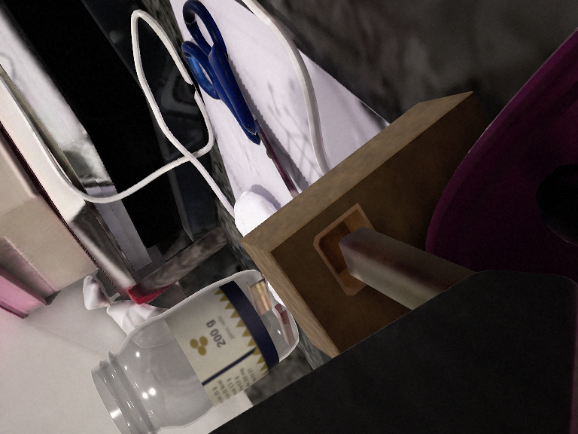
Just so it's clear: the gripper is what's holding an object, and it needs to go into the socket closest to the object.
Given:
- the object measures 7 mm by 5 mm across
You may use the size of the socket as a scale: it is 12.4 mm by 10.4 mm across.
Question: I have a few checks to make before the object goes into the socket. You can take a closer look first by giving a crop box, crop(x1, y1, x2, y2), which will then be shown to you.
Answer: crop(200, 40, 500, 340)
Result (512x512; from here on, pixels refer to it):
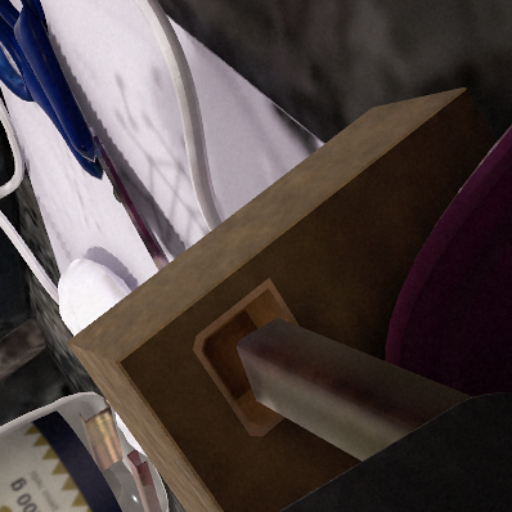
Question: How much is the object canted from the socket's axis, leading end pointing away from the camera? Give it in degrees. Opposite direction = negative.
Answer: -6
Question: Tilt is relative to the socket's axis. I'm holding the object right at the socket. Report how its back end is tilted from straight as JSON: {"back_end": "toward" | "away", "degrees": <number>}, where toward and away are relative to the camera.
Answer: {"back_end": "away", "degrees": 6}
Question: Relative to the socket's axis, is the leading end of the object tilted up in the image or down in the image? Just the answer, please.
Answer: Up
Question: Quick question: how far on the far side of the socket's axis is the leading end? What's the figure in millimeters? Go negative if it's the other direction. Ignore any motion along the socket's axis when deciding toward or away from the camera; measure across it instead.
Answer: -6.7
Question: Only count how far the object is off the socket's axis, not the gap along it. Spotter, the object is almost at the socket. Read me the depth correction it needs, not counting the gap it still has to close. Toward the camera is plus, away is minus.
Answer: -6.7 mm
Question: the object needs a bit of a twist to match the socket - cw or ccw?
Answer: ccw
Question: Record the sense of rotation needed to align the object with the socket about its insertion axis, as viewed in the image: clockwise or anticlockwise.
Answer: anticlockwise
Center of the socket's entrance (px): (262, 360)
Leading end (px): (267, 361)
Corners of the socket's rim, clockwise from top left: (197, 344), (268, 287), (323, 375), (256, 433)
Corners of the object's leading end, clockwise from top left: (234, 342), (277, 317), (299, 379), (258, 405)
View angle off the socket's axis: 28°
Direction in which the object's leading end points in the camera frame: [-0.41, -0.20, 0.89]
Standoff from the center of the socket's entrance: 13.8 mm
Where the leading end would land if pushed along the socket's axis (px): (208, 345)
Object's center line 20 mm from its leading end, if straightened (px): (391, 394)
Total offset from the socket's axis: 6.7 mm
